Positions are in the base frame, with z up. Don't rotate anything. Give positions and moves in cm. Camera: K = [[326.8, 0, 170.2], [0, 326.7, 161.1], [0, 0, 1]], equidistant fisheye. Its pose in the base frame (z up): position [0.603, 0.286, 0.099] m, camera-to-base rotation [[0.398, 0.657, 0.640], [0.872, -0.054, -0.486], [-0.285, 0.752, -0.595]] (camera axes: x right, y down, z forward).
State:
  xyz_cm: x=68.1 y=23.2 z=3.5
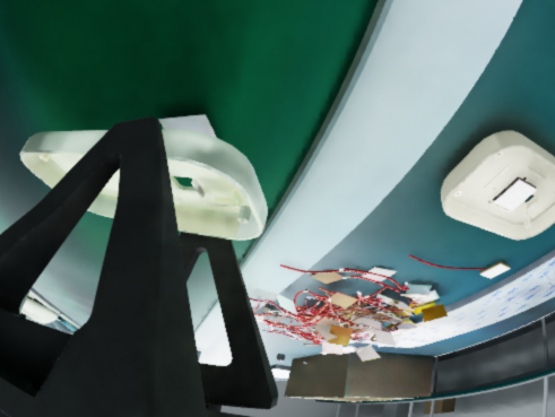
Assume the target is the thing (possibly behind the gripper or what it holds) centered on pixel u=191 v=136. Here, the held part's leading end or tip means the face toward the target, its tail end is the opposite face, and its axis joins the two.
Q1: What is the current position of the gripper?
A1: x=68.1 y=23.2 z=3.5
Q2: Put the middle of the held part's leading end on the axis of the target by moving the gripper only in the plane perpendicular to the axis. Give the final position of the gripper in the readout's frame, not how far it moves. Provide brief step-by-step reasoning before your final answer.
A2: Now at x=68.1 y=23.2 z=3.5
Move by x=1.1 y=1.1 z=0.0
x: 68.1 + 1.1 = 69.2
y: 23.2 + 1.1 = 24.3
z: 3.5 + 0.0 = 3.5
Answer: x=69.2 y=24.3 z=3.5
